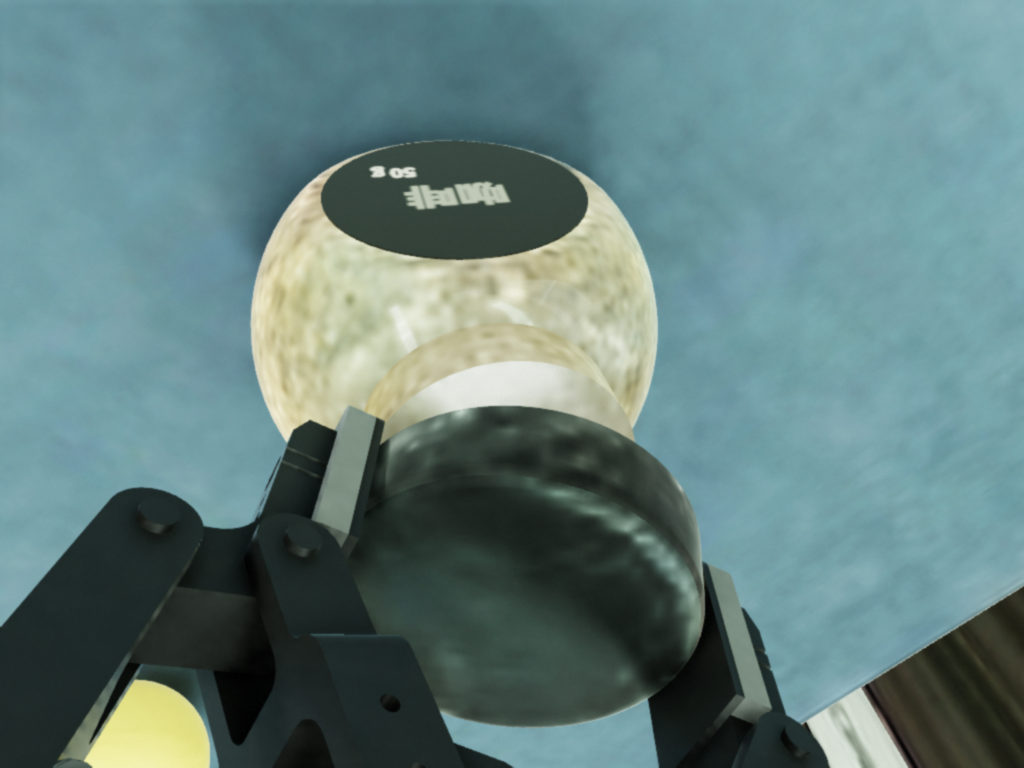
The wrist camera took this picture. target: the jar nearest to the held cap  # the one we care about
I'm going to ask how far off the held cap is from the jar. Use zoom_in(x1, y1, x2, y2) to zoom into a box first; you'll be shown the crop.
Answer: zoom_in(230, 158, 840, 768)
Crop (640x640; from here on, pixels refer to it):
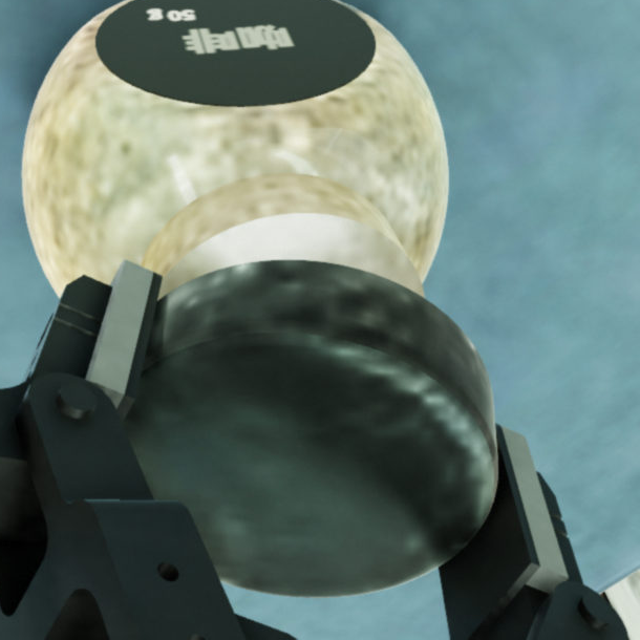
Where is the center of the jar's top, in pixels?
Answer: (284, 335)
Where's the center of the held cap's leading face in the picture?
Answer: (302, 406)
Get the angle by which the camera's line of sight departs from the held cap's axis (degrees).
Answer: 46
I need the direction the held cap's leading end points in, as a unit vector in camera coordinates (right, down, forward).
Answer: [0.09, -0.60, 0.79]
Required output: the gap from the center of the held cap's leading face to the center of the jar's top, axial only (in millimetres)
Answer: 18.0
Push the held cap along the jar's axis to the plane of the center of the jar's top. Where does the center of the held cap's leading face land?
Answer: (282, 338)
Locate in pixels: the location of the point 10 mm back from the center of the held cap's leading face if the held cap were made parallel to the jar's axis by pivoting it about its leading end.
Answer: (314, 448)
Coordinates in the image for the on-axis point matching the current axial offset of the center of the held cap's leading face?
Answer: (305, 402)
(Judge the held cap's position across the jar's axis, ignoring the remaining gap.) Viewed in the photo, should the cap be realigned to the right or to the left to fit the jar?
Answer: Right
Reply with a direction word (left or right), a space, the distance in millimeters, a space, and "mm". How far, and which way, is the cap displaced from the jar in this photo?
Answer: left 0.7 mm
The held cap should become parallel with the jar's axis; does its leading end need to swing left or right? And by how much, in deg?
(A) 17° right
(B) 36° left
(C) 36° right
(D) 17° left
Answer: D
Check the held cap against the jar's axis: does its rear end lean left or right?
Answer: Left
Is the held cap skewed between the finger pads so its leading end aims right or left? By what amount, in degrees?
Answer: 0°
